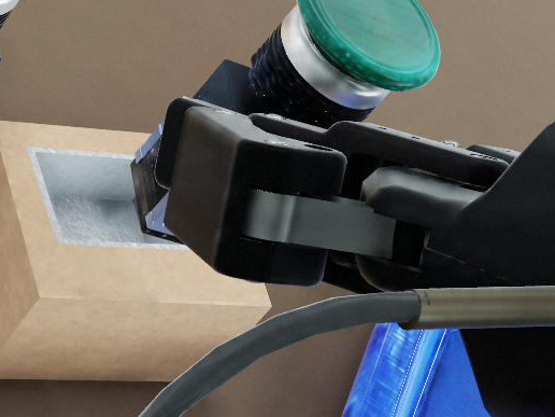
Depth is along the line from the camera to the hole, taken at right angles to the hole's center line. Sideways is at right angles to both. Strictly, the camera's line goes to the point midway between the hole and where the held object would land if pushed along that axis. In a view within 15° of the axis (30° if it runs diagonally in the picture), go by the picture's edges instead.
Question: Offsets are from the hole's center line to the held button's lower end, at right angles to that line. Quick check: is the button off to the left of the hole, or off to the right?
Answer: It's off to the right.
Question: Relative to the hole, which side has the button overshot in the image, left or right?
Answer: Right
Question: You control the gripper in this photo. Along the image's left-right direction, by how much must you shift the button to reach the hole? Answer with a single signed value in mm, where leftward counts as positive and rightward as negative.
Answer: +18.9 mm
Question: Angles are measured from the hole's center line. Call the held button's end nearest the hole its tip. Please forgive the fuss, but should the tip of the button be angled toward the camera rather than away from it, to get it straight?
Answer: No
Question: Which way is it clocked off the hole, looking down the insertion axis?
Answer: Clockwise
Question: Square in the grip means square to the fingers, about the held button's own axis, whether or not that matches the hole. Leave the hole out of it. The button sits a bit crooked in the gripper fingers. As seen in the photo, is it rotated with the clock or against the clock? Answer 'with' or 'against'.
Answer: with
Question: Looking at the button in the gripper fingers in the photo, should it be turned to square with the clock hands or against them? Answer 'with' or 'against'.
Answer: against
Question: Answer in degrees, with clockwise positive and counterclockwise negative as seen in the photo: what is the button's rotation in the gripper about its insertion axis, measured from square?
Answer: +12.3°
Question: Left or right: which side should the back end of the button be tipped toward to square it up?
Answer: Left
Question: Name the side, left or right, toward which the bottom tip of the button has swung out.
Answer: left
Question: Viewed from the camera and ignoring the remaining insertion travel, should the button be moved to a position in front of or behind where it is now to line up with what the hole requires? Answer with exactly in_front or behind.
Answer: behind
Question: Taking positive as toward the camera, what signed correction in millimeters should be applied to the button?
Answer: -20.1 mm
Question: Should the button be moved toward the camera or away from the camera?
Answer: away from the camera
